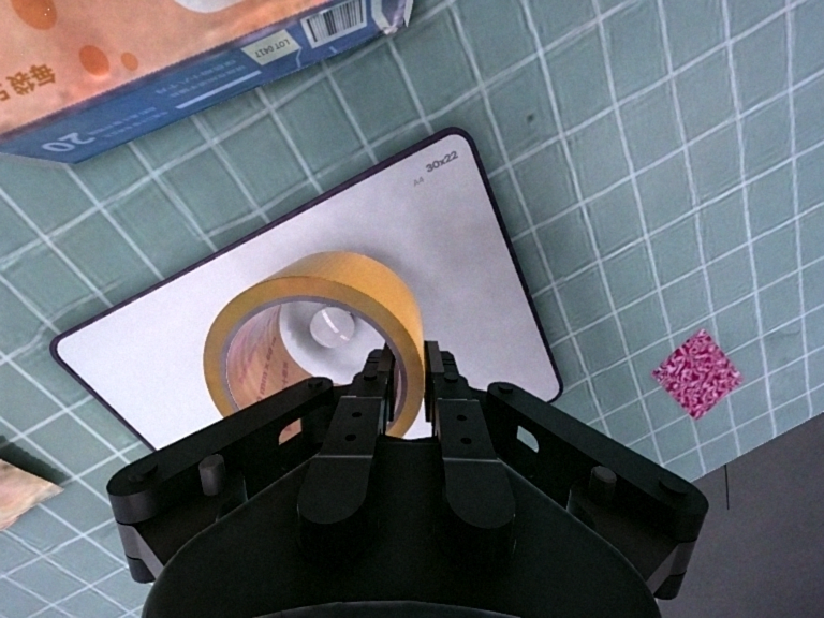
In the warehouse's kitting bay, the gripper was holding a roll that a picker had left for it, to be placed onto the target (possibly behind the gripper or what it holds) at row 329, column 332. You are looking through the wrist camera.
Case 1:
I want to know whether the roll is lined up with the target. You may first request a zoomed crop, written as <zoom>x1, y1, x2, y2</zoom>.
<zoom>190, 210, 480, 500</zoom>
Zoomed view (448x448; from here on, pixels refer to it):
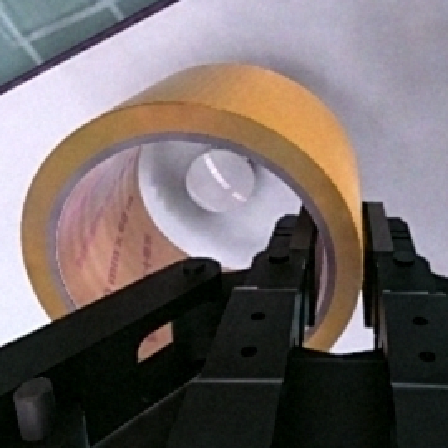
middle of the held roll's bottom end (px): (236, 185)
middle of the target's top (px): (219, 184)
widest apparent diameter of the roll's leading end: 251 px
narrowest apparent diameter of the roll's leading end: 222 px
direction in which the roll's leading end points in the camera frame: [0.01, -0.35, 0.94]
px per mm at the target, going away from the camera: 2.2
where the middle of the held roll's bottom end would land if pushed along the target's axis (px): (239, 167)
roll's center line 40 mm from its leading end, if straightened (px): (226, 235)
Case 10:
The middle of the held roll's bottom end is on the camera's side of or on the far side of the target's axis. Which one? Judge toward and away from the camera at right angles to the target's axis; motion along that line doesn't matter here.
camera's side
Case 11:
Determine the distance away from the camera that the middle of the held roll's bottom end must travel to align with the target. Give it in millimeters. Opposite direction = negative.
9.5
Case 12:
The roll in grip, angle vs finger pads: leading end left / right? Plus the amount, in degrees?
left, 0.2 degrees
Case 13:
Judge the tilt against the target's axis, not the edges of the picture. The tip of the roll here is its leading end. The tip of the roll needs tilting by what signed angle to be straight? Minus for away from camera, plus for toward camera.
-3.7°
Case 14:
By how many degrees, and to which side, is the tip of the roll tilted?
7.3° to the right
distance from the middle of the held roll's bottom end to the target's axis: 11.5 mm
